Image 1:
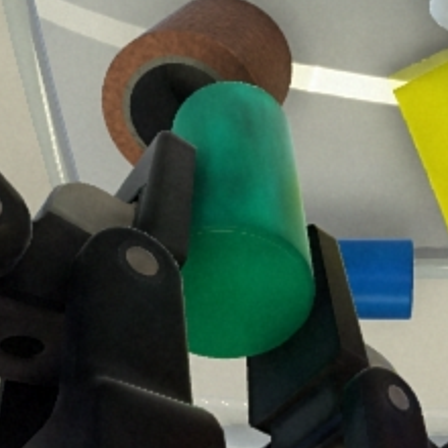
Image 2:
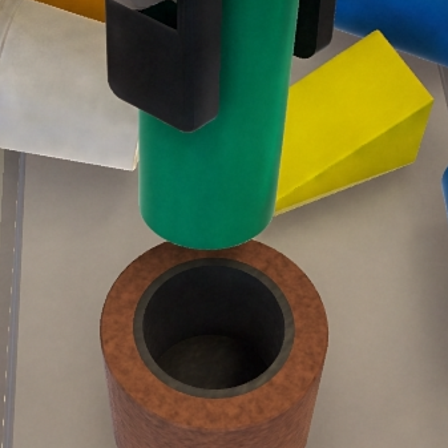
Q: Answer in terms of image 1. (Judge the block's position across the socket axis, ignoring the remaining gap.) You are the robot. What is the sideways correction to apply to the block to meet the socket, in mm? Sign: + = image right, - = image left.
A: -19 mm

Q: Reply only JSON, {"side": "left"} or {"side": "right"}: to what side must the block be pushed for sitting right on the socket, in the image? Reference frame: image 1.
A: {"side": "left"}

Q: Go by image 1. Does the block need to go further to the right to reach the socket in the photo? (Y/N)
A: N

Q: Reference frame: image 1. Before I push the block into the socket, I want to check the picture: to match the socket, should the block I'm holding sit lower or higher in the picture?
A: lower

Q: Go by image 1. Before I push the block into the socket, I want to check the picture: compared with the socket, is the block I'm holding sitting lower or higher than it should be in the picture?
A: higher

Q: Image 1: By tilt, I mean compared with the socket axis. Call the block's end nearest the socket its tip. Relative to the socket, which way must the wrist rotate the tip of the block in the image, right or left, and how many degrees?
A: Right, 14 degrees

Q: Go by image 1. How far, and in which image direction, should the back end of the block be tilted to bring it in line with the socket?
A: 14° to the left
